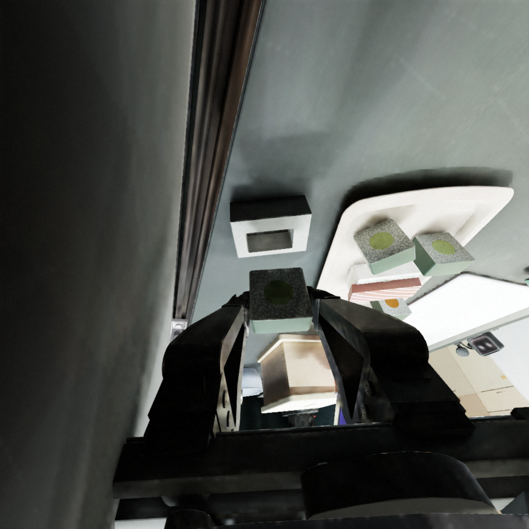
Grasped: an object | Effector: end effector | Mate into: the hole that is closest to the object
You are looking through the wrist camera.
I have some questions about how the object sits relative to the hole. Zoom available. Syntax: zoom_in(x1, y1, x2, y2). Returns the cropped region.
zoom_in(190, 220, 330, 360)
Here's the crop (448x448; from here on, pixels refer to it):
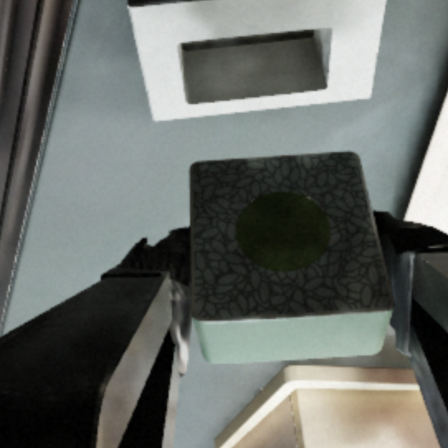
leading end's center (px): (274, 181)
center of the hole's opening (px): (255, 67)
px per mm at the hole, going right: 3.9
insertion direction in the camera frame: [-0.10, -0.77, 0.63]
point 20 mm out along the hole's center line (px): (266, 127)
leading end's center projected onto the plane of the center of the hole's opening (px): (256, 74)
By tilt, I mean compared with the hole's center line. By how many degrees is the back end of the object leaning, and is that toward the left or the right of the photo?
3.6°, toward the left.
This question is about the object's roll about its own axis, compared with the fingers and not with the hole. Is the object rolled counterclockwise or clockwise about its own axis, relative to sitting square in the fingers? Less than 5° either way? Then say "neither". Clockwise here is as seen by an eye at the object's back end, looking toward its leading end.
neither
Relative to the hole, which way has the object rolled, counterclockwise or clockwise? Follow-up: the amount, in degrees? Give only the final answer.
counterclockwise, 0.8°
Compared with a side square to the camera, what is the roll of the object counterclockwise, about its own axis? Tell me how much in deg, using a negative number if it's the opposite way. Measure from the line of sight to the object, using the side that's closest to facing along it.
-2.3
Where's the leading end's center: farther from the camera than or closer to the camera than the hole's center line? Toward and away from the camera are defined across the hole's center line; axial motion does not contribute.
farther
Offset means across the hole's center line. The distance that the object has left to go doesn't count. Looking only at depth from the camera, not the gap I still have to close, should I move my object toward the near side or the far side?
Toward the near side.
